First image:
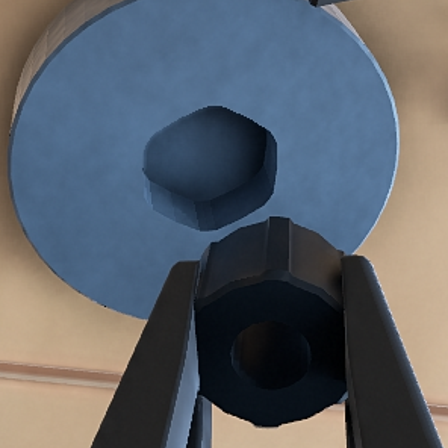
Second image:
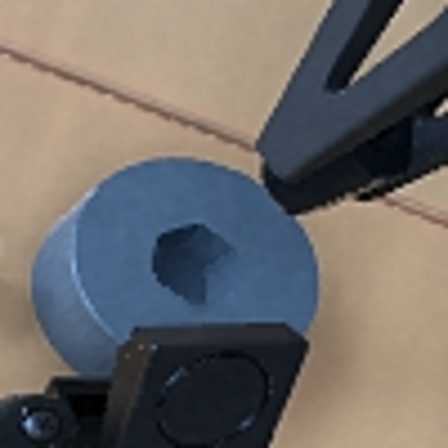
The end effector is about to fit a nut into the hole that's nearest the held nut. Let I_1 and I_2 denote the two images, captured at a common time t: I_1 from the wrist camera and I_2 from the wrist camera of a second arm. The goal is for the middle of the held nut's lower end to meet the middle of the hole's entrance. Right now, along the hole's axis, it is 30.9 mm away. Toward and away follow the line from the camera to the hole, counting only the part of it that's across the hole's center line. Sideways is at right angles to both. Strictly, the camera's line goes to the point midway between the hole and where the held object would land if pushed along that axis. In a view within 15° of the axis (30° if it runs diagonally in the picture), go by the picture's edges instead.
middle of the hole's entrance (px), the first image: [210, 170]
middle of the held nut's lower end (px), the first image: [274, 286]
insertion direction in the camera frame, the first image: [-0.18, -0.46, 0.87]
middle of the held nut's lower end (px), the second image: [294, 173]
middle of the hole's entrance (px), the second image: [196, 263]
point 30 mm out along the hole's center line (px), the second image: [311, 180]
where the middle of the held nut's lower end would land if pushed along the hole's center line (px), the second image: [177, 259]
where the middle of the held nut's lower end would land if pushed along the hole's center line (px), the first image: [239, 170]
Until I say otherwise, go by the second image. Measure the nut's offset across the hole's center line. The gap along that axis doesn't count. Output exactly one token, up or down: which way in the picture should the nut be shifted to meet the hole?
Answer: down
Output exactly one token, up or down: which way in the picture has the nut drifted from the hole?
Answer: up
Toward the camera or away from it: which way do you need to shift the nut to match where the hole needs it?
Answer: Away
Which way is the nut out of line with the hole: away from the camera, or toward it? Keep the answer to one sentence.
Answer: It is out of line toward the camera.
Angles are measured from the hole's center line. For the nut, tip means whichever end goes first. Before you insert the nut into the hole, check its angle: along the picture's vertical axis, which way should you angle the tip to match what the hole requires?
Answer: Down
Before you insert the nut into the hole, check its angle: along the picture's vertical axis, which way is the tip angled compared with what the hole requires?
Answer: Up
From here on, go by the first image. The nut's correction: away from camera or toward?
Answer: Toward the camera.
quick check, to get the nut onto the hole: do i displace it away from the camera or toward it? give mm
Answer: toward the camera, 1.4 mm
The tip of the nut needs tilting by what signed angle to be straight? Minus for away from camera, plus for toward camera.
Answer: +10°
